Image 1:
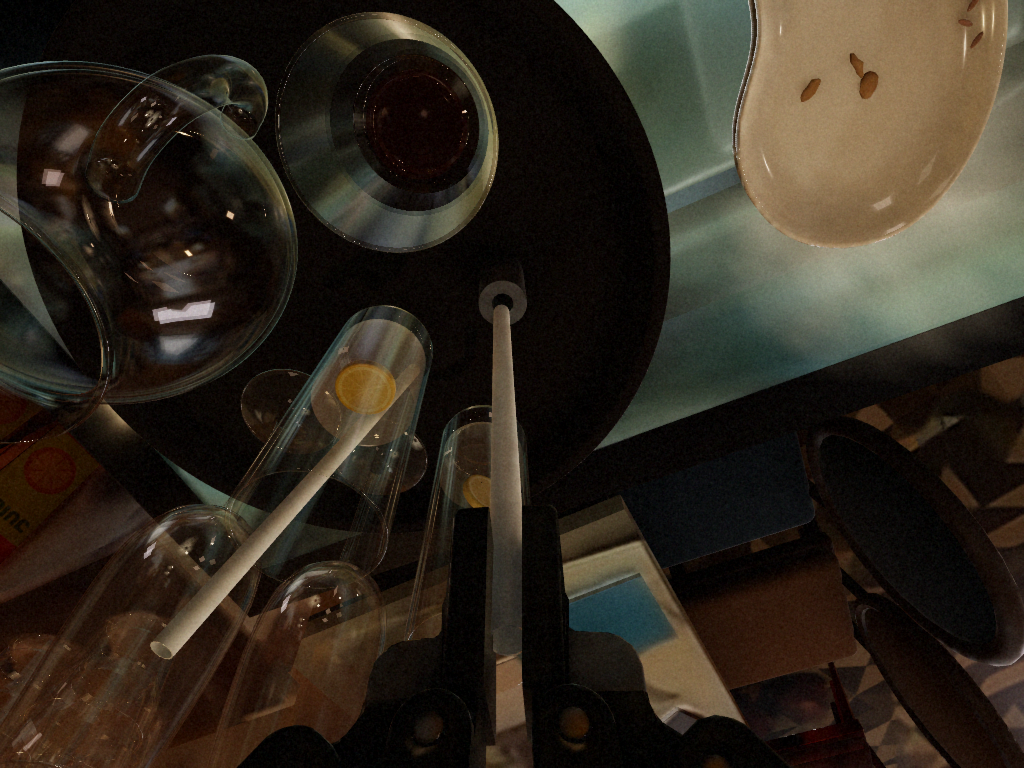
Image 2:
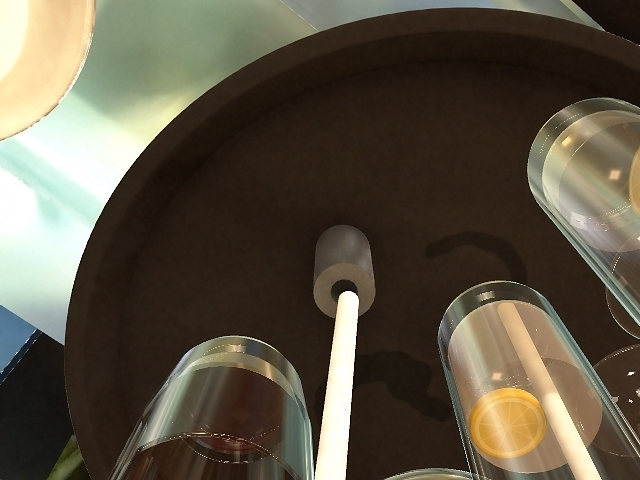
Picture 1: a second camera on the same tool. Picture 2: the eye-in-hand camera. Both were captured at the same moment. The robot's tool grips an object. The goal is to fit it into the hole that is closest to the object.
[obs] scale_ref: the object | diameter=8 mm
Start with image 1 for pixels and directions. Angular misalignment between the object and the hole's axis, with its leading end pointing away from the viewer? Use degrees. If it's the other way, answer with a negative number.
4.2
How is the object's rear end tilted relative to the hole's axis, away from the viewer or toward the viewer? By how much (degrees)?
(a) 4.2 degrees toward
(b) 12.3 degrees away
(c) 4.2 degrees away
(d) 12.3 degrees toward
a
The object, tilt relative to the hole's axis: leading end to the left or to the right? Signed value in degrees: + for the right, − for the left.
-0.1
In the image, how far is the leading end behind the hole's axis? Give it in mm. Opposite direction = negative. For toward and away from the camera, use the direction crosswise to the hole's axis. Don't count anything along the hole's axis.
1.4
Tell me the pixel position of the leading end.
(501, 312)
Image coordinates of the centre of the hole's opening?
(502, 303)
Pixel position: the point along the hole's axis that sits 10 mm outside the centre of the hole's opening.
(502, 310)
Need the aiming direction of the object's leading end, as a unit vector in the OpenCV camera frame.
[-0.02, -0.42, 0.91]
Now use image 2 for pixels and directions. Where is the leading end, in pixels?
(348, 300)
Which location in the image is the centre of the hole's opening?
(344, 292)
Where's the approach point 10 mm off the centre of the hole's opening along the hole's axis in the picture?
(344, 302)
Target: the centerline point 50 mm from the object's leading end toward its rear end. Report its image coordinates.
(341, 367)
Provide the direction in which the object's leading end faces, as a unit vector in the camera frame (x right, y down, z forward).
[0.08, -0.37, 0.93]
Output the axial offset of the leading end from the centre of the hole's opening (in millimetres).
8.2 mm
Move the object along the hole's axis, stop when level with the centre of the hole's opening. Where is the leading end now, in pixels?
(348, 292)
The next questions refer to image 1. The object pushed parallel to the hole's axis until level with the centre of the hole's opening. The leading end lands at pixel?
(501, 306)
